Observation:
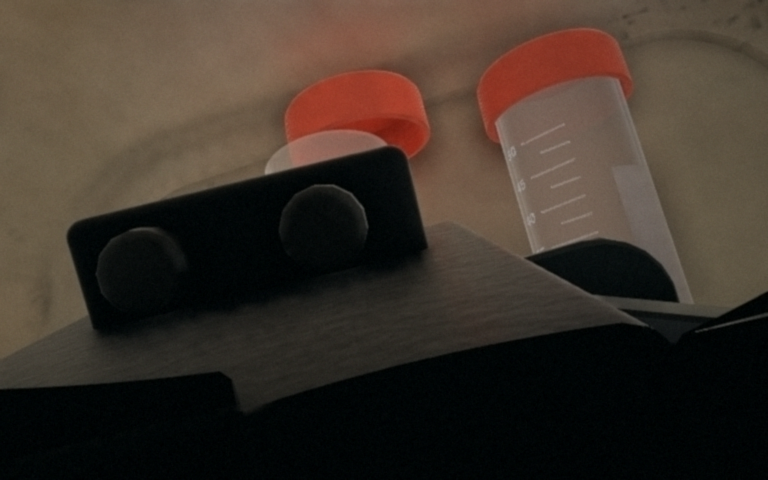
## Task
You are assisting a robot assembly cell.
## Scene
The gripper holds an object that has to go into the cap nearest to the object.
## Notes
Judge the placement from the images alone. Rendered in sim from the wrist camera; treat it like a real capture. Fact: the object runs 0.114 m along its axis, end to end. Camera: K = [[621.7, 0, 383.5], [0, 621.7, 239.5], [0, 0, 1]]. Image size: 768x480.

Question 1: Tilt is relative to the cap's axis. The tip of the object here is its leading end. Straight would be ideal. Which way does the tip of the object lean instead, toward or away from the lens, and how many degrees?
Away from the lens, 7°

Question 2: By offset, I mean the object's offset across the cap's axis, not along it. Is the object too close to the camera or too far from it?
Too close

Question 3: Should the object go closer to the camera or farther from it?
Farther

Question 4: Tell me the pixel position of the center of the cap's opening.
(361, 149)

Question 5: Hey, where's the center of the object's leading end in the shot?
(328, 166)

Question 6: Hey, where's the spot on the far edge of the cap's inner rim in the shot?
(364, 173)

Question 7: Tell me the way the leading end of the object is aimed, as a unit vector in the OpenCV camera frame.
[-0.21, -0.90, 0.38]

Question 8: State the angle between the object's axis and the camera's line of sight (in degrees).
60 degrees

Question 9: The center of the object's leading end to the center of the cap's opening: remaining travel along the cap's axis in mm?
5.1 mm

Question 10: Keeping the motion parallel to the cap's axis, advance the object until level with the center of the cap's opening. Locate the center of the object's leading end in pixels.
(325, 147)

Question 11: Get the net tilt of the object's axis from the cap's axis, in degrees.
7 degrees
